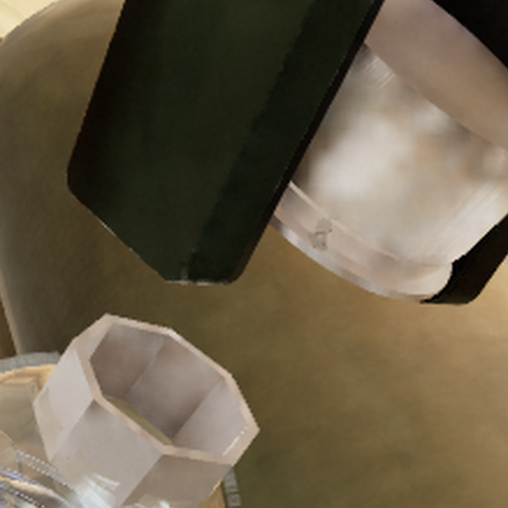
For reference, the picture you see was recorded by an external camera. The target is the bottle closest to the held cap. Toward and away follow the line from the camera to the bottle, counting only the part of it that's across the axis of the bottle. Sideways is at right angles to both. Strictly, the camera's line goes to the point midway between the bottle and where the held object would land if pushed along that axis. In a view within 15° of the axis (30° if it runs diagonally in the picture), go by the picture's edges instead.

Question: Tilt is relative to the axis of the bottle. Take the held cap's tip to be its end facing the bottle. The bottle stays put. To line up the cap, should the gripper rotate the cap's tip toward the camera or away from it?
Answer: Rotate the tip 4° toward the camera.
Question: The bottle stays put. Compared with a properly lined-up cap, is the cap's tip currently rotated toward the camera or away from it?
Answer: The tip is rotated 4° away from the camera.
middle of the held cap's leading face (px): (320, 183)
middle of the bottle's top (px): (166, 386)
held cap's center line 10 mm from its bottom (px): (404, 95)
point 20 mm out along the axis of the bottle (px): (273, 246)
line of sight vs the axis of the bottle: 60°
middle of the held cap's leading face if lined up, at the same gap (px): (319, 185)
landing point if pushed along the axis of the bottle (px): (168, 383)
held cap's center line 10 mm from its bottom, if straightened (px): (395, 86)
